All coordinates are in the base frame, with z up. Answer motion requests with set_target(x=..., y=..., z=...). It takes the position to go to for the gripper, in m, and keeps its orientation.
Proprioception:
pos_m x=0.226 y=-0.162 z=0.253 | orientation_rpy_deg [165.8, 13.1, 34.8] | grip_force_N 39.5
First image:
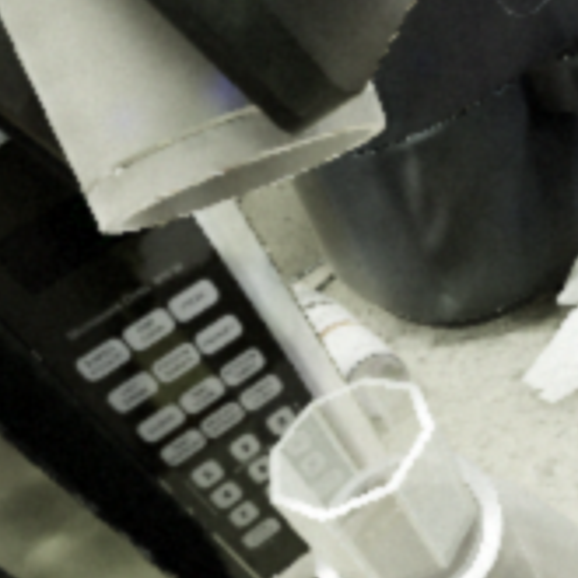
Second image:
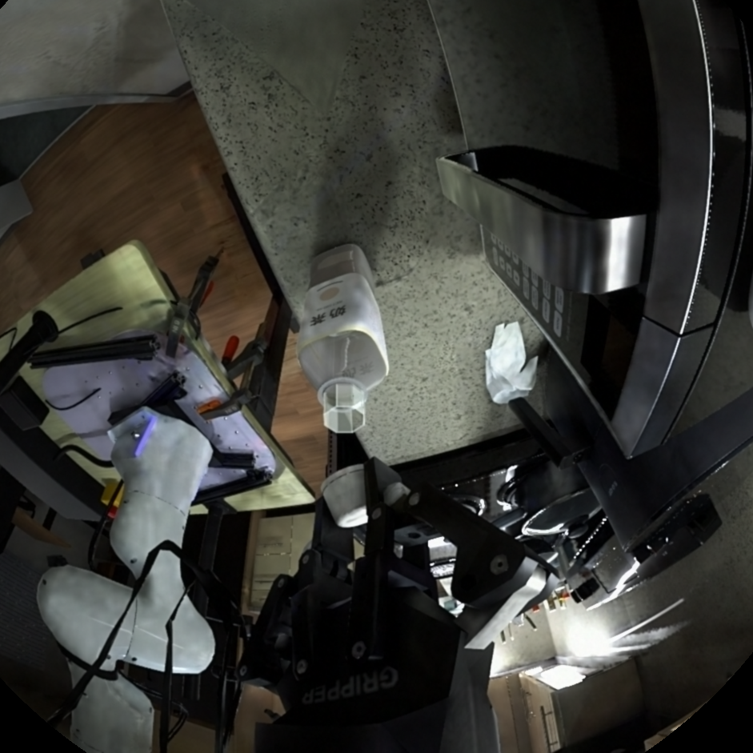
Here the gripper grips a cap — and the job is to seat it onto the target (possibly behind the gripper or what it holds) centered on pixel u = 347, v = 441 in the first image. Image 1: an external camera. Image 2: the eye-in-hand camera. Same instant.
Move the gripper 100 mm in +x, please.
set_target(x=0.326, y=-0.162, z=0.253)
